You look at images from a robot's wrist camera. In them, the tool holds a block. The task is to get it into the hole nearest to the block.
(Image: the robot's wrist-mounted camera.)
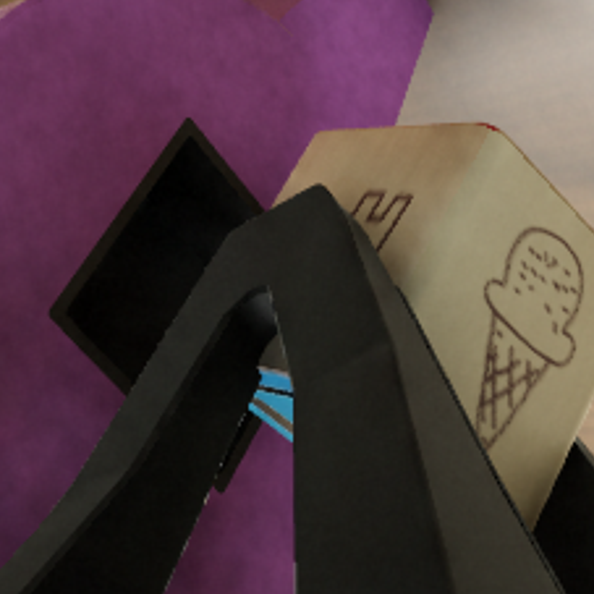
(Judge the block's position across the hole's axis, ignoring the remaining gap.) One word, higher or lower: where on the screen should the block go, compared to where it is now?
higher
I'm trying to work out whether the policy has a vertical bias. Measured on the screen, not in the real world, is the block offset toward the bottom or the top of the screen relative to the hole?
Bottom
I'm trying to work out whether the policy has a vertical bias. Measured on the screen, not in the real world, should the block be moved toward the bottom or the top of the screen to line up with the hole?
Top
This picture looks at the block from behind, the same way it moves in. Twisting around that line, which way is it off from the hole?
Counterclockwise.
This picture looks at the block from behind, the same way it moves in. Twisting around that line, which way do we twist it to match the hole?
Clockwise.
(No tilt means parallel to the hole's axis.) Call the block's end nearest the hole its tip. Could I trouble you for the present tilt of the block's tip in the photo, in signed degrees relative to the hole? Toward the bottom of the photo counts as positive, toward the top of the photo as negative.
-8°
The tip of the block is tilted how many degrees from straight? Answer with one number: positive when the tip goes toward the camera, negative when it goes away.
-10°
